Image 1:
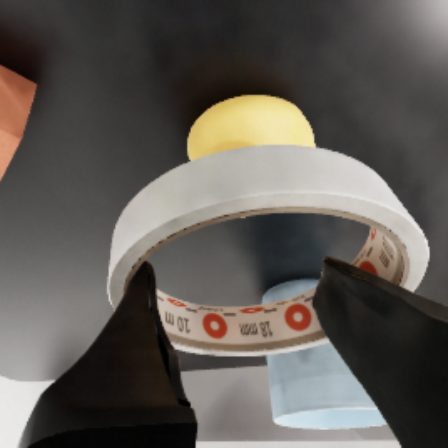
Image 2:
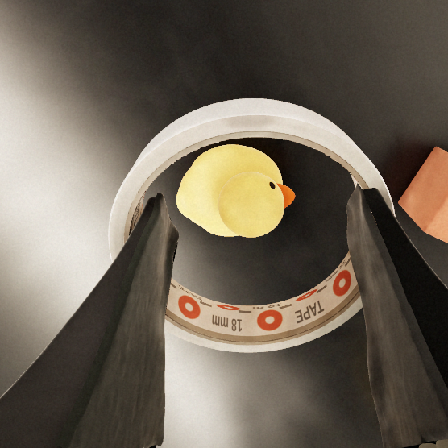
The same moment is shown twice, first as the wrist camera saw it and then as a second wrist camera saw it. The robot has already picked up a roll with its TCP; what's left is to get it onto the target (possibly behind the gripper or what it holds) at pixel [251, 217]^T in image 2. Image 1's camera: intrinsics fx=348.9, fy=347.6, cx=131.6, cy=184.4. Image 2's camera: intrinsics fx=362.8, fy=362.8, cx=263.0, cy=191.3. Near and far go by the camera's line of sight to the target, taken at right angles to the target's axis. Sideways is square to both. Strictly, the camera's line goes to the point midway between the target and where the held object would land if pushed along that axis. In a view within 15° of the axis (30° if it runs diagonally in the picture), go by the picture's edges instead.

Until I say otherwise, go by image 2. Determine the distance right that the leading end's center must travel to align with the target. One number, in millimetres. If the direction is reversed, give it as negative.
-0.6
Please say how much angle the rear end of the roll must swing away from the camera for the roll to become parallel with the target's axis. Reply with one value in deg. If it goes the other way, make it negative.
-6
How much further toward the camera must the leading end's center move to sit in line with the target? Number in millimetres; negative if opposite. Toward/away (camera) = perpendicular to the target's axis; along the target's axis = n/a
-4.3
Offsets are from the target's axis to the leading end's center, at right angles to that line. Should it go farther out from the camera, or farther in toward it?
Farther out from the camera, 4.3 mm.
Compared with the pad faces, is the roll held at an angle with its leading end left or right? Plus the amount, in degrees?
Left, 4 deg
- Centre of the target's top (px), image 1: [241, 208]
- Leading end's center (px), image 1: [243, 249]
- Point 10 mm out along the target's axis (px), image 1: [246, 232]
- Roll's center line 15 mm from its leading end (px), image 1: [253, 289]
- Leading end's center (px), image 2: [253, 224]
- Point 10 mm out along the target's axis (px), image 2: [252, 229]
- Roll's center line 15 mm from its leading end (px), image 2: [255, 249]
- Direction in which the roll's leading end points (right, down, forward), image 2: [-0.08, -0.45, 0.89]
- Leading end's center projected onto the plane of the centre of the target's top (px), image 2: [252, 207]
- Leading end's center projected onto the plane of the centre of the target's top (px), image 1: [236, 215]
